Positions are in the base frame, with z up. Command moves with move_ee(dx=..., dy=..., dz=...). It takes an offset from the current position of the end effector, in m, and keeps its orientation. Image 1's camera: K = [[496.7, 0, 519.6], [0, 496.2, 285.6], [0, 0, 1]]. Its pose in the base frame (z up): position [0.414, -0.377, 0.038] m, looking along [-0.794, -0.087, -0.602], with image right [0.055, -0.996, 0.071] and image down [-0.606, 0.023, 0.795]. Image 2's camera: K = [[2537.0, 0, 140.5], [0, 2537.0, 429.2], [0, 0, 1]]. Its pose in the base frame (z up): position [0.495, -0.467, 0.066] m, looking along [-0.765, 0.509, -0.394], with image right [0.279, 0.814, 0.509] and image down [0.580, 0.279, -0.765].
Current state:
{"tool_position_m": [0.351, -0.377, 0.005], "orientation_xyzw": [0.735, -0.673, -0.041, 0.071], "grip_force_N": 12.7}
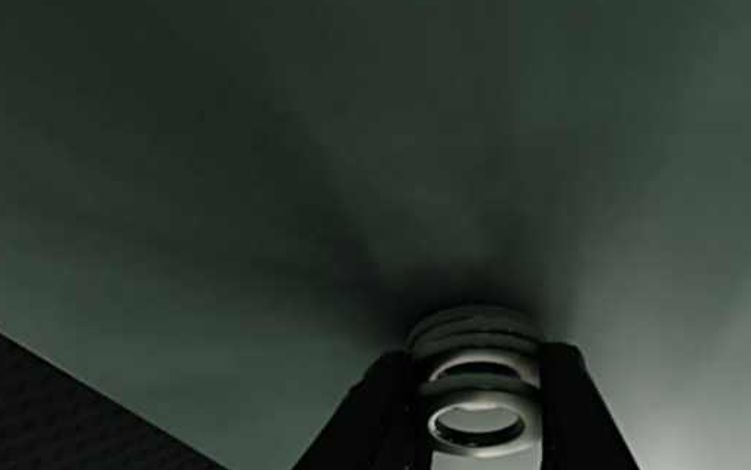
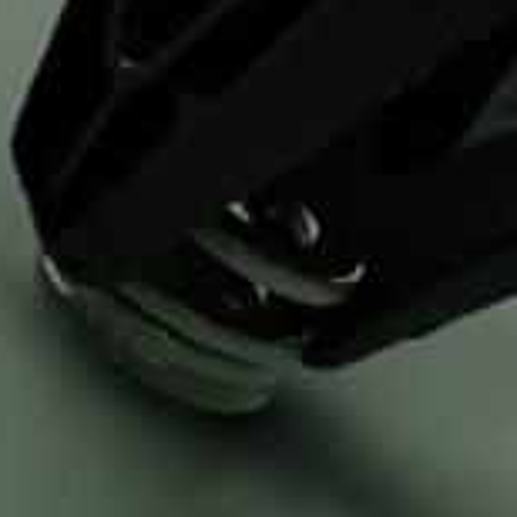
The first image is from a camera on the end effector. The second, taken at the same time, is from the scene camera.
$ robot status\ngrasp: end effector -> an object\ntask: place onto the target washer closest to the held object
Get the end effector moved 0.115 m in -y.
move_ee(dx=0.000, dy=-0.115, dz=0.000)

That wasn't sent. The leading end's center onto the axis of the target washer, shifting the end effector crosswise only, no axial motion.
move_ee(dx=-0.001, dy=0.000, dz=0.000)
